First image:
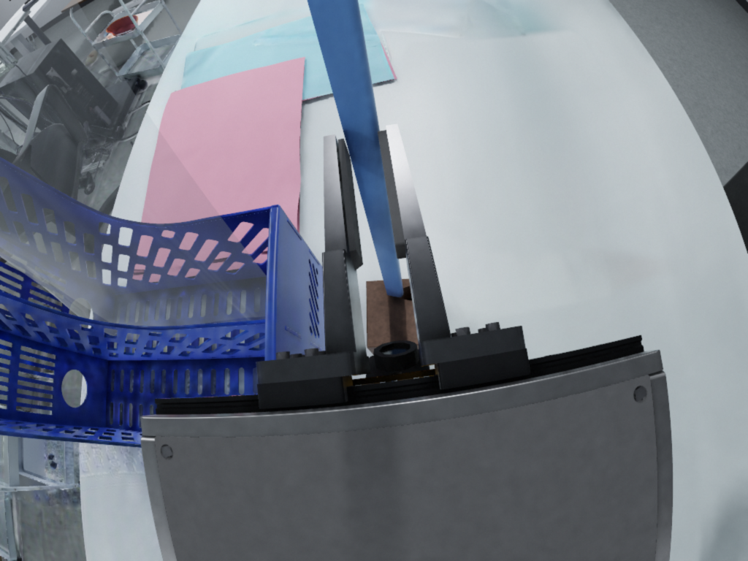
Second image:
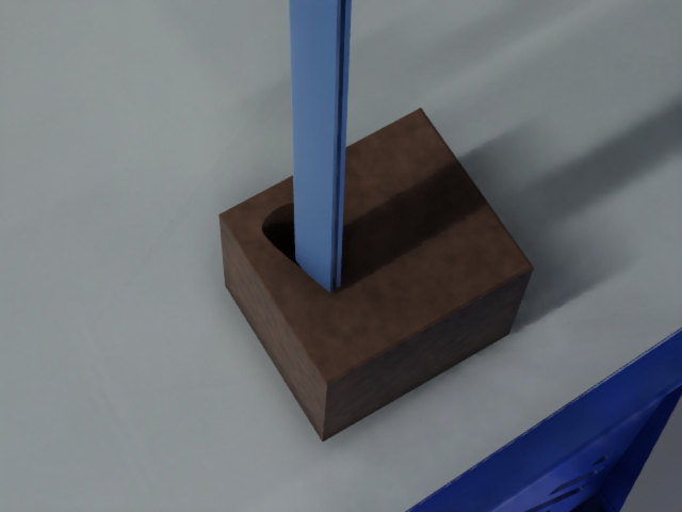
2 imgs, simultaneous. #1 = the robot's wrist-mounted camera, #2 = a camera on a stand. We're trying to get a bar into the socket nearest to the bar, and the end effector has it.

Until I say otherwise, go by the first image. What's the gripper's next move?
Move the bar 8.9 mm to the right. Then guide it straight in.
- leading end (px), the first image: [395, 292]
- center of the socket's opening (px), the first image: [407, 293]
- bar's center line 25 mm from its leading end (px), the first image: [393, 281]
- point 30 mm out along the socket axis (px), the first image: [404, 280]
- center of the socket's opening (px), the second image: [299, 238]
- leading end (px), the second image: [320, 266]
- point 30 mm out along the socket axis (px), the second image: [301, 179]
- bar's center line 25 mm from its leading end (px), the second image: [320, 217]
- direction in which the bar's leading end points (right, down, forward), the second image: [-0.02, 0.41, 0.91]
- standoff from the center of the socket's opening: 2.6 mm
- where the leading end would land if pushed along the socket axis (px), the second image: [319, 271]
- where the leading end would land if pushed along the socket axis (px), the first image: [395, 293]
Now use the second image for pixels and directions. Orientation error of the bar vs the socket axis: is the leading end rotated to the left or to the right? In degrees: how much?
1.1° right
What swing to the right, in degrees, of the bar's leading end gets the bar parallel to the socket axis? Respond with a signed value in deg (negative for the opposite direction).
-1.1
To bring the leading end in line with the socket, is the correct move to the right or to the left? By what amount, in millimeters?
4.8 mm left
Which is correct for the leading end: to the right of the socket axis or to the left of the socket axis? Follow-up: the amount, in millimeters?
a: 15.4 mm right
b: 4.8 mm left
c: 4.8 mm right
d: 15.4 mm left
c
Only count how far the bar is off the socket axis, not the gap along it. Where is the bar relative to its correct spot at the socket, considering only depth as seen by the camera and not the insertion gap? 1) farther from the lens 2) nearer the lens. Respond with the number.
2
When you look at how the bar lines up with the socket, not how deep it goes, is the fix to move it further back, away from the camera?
Yes
